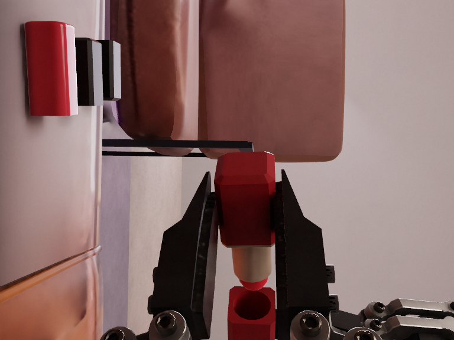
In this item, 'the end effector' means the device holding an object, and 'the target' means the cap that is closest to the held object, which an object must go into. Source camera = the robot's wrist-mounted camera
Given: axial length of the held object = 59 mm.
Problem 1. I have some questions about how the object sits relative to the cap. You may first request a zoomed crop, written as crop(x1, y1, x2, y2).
crop(150, 130, 360, 340)
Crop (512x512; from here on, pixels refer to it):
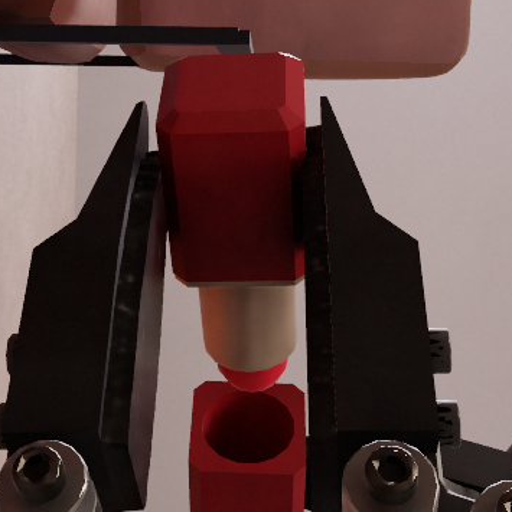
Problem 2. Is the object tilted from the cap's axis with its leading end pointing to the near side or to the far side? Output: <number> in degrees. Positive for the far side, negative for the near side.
-2
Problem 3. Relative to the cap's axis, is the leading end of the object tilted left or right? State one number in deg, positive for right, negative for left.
+4
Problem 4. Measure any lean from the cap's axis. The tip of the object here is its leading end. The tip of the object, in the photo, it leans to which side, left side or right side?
right
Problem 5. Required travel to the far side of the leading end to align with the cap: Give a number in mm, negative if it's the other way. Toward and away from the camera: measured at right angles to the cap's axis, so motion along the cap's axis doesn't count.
+4.4
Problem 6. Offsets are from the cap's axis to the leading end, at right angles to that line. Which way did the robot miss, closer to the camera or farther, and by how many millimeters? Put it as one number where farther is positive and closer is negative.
-4.4 mm
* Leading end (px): (253, 378)
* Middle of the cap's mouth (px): (248, 425)
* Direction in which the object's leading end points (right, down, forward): [0.08, 0.84, 0.53]
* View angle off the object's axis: 44 degrees
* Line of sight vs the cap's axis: 40 degrees
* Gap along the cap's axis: 17.1 mm
